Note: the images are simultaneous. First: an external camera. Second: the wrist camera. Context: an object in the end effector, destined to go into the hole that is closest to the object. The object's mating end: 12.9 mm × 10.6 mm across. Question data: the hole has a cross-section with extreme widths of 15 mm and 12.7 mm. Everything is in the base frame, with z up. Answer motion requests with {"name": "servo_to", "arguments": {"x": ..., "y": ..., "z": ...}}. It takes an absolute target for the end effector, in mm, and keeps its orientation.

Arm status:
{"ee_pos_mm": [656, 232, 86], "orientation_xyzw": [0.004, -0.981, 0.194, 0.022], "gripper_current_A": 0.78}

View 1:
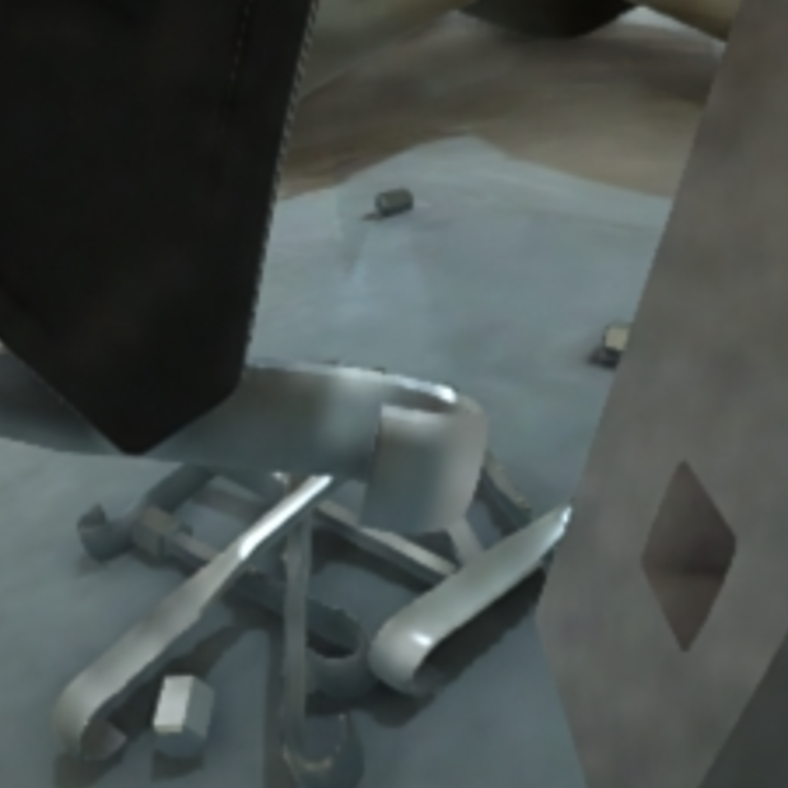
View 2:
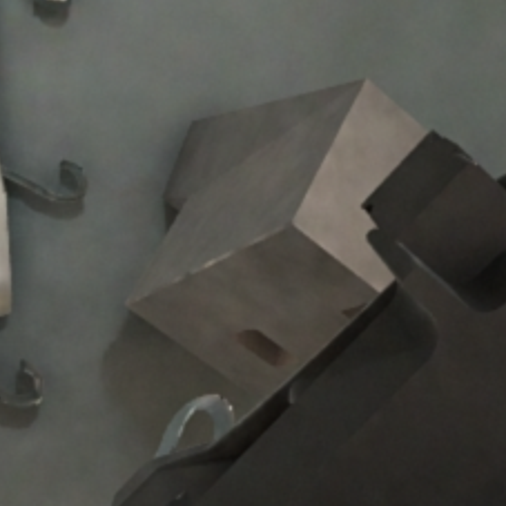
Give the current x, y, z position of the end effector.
[656, 232, 86]
